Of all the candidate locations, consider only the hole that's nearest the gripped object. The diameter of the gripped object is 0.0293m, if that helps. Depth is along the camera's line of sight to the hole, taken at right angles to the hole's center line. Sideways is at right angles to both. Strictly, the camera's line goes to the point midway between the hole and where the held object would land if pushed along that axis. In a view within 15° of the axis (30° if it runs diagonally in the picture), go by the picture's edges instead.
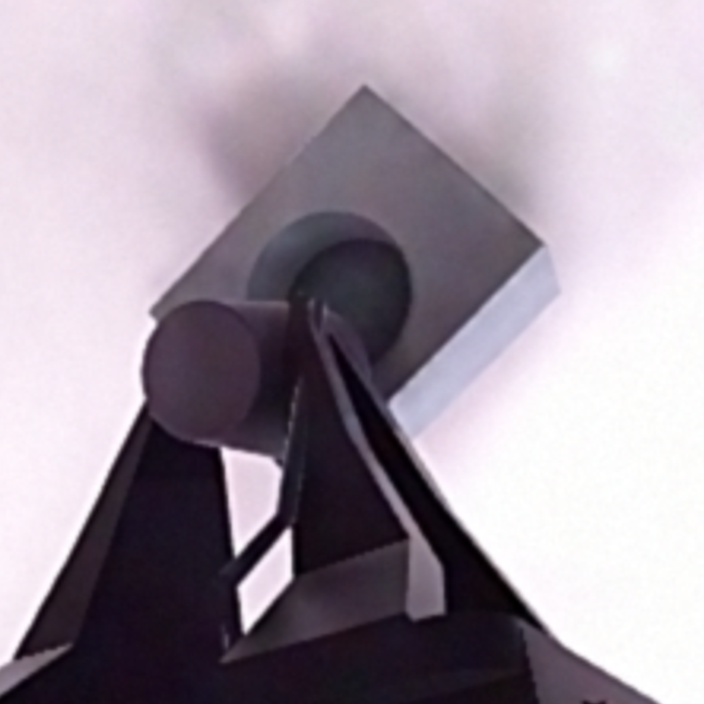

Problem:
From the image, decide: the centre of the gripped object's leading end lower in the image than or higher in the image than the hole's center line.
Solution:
lower
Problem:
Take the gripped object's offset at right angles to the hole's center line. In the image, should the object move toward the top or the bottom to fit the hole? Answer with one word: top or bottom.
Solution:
top
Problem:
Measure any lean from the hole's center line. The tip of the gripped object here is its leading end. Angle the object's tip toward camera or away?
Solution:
away
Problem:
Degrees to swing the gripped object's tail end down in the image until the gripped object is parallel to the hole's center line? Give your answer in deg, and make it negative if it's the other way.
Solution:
-5
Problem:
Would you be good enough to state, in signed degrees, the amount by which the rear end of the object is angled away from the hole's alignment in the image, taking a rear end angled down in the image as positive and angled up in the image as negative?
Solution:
+5°
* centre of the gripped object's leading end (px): [296, 382]
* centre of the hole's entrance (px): [326, 294]
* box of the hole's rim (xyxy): [245, 210, 411, 382]
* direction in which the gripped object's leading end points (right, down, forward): [0.44, 0.08, 0.90]
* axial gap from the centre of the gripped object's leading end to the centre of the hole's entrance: 5.7 mm
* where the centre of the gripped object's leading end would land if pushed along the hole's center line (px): [306, 385]
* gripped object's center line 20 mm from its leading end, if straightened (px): [253, 368]
